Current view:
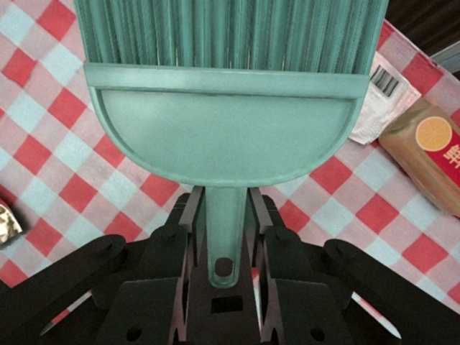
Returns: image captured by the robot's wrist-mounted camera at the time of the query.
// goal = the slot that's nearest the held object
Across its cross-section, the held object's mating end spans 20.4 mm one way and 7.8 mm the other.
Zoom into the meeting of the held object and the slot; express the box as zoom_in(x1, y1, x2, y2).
zoom_in(130, 190, 280, 340)
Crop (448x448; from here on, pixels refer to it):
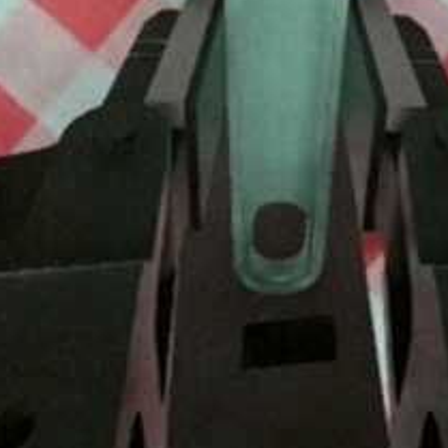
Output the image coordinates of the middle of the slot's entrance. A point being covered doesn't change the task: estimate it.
(288, 341)
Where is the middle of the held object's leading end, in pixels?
(277, 280)
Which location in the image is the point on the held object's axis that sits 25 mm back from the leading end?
(280, 199)
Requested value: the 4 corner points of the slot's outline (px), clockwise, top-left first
(243, 323), (334, 313), (337, 360), (239, 370)
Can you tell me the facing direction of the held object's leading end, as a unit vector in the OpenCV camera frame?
[-0.04, 0.93, 0.36]
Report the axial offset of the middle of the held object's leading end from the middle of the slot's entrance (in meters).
0.023
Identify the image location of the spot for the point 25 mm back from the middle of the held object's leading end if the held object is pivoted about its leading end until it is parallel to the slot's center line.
(260, 200)
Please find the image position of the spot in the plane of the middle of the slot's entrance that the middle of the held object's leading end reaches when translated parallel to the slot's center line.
(291, 343)
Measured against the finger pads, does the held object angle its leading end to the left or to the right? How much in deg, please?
0 deg
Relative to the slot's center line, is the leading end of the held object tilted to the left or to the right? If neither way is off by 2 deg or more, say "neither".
Left
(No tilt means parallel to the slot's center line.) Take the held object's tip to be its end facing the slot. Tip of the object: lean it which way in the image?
Right
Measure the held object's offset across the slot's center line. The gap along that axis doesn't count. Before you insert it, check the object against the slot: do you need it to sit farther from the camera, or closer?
Farther
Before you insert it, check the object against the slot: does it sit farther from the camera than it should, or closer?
Closer
